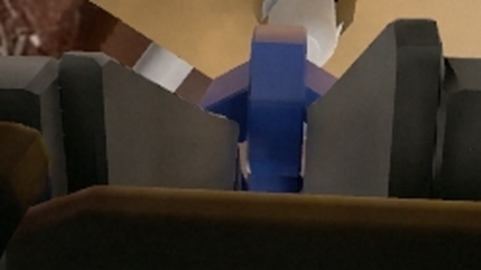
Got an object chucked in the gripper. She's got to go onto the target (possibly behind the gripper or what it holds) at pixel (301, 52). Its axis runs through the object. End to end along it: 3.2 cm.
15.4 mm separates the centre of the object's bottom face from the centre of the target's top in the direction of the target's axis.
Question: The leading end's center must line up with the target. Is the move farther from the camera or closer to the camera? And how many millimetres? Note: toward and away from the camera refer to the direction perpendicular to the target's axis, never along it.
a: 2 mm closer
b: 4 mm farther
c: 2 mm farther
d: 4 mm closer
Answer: d

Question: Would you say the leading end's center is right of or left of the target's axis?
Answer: left

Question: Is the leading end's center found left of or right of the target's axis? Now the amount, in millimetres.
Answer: 3 mm left

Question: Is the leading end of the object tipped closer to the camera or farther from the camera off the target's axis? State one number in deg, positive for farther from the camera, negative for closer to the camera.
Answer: 13.3

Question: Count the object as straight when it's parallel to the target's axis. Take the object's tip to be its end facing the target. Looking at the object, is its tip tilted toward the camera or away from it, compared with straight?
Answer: away
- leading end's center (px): (278, 141)
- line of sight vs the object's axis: 19.2°
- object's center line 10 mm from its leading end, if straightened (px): (275, 189)
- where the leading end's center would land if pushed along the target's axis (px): (280, 78)
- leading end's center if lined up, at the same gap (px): (300, 113)
